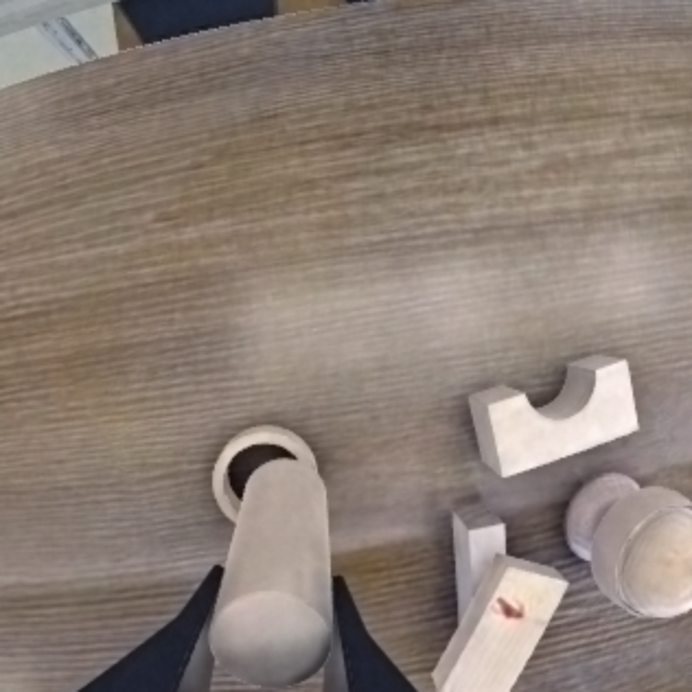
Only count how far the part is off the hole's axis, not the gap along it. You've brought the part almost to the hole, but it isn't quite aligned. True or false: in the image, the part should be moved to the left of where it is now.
True
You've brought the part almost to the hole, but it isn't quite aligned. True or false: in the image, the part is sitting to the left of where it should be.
False
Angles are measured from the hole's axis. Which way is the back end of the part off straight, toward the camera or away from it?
Away from the camera, by 6°.
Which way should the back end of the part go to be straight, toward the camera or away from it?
Toward the camera, by 6°.
